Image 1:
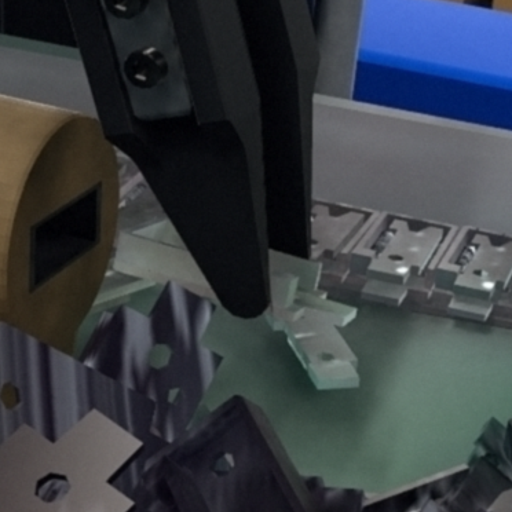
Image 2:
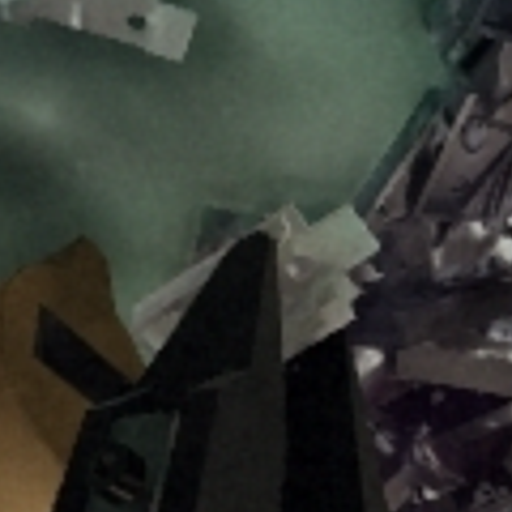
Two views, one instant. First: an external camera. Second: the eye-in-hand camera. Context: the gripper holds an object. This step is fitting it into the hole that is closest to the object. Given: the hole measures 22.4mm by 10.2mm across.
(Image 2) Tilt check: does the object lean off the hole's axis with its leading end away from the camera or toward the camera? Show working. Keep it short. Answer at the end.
If it were straight, the object would be seen about 65° from end-on
It's seen about 68° from end-on
Its rear end leans 68 - 65 = 3° away from the camera, so its leading end points toward the camera
Answer: toward
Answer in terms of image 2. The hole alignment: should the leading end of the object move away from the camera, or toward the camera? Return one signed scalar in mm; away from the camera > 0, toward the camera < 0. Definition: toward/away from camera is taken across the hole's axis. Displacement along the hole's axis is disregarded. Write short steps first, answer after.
Image 2: leading end at [164, 359], hole at [88, 371]
Image 1: leading end at [136, 241], hole at [66, 235]
Let g be the gap along the axis, d the offset away from image 2's camera, and s the offset downward in image 2
s ≈ 4.2 mm
In image 2 it looks 11.5 mm out along the axis: 0.86 g + 0.51 d - 0.01 s = 11.5
In image 1 it looks -1.5 mm across the axis (down is positive): 0.96 d - 0.27 s = -1.5
Solving: g = 13.6 mm, d = -0.4 mm
Answer: +0.4
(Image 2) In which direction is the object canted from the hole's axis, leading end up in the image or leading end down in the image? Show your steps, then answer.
Leading end at [164, 359]
30 mm back along its center line: [323, 260]
If it were straight, that would be at [327, 270]
The difference has a component of 9.9 px up in the image
At about 6.88 px/mm, that's 9.9 / 6.88 = 1.4 mm
Its rear end leans asin(1.4 / 30) = 3° that way, so its leading end points down in the image
Answer: down
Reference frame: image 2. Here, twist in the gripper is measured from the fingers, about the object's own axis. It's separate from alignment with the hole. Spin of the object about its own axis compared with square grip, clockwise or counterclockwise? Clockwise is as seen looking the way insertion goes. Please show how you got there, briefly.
Across its leading end, its midline runs from [128, 319] to [199, 397]
Square in the fingers, that would run from [128, 326] to [198, 389]
So it's rolled about 11° clockwise
Answer: clockwise
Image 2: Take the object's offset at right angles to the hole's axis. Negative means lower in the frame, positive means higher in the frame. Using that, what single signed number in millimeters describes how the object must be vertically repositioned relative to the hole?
+4.2 mm
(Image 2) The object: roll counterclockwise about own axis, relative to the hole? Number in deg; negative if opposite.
-11
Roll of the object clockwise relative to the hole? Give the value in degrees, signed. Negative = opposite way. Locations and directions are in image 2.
+11
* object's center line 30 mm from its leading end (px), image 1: [308, 291]
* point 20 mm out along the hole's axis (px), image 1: [179, 260]
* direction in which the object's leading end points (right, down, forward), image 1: [-0.96, -0.28, 0.02]
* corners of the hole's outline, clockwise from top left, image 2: [47, 312], [130, 383], [130, 430], [40, 357]
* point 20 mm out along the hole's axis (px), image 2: [184, 317]
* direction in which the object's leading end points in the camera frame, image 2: [-0.79, 0.56, 0.27]
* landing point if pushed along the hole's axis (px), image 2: [99, 395]
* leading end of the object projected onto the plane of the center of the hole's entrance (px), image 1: [59, 224]
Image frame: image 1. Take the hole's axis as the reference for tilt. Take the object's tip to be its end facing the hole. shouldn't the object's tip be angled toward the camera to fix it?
no
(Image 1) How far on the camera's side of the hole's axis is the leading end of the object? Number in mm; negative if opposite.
+3.9
